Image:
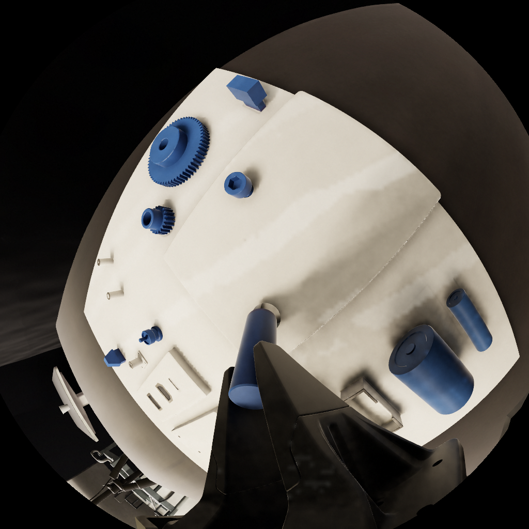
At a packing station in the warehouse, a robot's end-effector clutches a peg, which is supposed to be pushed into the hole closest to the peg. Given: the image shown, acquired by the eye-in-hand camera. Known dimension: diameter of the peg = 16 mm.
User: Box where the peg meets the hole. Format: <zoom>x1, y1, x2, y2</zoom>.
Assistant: <zoom>160, 260, 320, 420</zoom>
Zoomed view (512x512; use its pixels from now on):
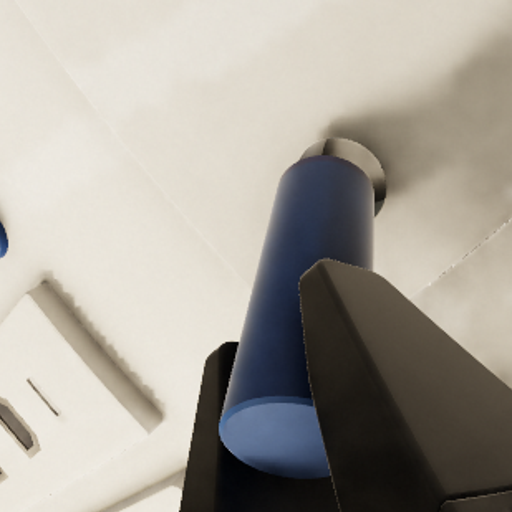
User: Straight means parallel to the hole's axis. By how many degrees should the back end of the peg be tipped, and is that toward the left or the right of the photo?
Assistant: 15°, toward the left.
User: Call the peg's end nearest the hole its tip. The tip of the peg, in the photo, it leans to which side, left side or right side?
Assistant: left
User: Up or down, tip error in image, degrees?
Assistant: Up 14°
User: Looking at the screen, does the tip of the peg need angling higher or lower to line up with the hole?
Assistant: Lower
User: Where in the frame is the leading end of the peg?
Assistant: [325, 195]
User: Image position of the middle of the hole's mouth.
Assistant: [339, 184]
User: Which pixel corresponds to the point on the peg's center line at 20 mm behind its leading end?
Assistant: [315, 273]
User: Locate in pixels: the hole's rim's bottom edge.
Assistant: [339, 228]
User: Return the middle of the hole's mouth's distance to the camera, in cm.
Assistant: 11.5 cm
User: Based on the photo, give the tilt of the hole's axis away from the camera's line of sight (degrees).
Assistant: 26
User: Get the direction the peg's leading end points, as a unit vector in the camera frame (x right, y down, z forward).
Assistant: [0.06, -0.31, 0.95]
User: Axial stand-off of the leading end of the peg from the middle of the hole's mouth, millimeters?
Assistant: 7.1 mm
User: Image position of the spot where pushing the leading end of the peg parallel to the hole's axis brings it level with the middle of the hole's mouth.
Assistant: [339, 182]
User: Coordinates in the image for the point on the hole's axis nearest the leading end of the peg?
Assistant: [325, 197]
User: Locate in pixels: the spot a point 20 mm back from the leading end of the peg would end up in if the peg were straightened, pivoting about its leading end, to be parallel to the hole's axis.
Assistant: [275, 240]
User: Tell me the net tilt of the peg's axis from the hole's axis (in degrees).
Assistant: 21
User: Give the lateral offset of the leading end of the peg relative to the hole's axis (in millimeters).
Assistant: 0.4
